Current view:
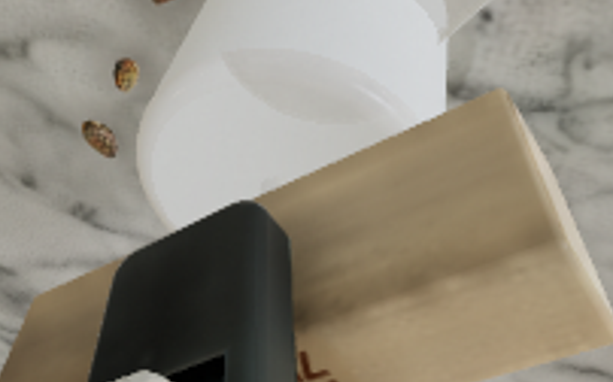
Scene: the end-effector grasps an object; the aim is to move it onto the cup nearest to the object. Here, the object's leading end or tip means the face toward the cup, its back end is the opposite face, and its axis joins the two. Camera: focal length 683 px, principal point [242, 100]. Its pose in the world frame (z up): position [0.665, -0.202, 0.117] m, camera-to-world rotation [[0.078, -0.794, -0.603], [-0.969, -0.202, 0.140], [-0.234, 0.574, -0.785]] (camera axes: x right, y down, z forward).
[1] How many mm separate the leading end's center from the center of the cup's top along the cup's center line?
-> 6 mm

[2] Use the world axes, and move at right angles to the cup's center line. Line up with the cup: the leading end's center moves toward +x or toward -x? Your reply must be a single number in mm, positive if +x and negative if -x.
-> 3

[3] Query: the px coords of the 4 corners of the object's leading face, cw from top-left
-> [32, 294], [503, 82], [552, 170], [94, 348]

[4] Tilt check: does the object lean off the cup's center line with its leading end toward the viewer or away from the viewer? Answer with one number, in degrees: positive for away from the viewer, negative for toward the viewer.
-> 4

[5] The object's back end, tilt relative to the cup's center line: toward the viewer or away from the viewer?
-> toward

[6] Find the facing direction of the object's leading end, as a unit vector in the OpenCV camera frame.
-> [0.10, -0.55, 0.83]

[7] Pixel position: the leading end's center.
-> [261, 239]

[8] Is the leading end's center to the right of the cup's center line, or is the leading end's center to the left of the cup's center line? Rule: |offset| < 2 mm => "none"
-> none

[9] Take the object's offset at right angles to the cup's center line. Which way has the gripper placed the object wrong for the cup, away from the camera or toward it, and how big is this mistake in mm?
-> Away from the camera, 3 mm.

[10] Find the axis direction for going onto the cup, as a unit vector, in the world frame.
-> [0.00, 0.00, -1.00]

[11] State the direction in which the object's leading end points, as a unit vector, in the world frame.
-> [-0.06, 0.13, -0.99]

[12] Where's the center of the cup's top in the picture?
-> [278, 195]

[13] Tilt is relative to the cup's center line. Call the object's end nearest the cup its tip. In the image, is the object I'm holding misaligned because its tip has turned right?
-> No

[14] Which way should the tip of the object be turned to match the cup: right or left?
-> Right

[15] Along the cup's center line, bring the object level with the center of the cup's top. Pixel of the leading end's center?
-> [270, 208]

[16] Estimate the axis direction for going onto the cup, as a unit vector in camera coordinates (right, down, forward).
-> [0.23, -0.57, 0.78]
